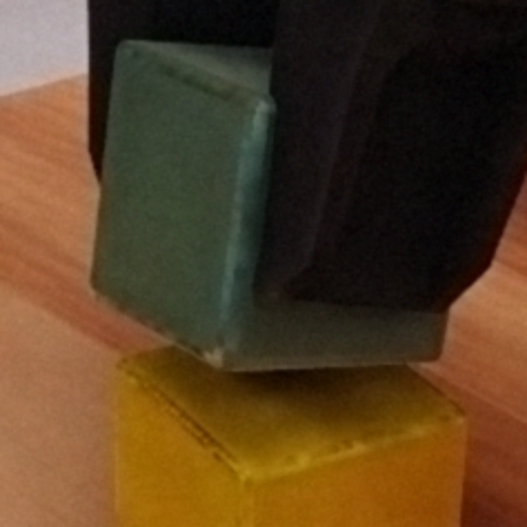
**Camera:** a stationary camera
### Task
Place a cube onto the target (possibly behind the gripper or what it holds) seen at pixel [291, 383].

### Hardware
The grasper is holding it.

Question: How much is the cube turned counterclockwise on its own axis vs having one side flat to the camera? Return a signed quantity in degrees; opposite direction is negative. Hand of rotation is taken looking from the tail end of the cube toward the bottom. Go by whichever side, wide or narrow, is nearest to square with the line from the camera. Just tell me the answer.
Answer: 35
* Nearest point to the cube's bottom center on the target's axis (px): (293, 333)
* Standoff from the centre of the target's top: 6.3 mm

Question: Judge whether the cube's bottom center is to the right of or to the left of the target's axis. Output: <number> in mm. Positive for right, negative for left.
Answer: -3.1

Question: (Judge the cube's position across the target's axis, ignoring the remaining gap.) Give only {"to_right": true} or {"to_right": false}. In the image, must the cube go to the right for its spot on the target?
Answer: {"to_right": true}
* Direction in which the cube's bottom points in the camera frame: [-0.18, 0.94, 0.29]
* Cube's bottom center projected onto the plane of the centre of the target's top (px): (263, 381)

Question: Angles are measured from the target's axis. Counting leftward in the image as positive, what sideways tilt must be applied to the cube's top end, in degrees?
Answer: 6°

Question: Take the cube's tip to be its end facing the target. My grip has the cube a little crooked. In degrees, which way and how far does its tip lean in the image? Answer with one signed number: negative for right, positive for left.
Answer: 6°

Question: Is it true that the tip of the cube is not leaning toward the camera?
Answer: No

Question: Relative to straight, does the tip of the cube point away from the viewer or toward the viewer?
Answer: toward
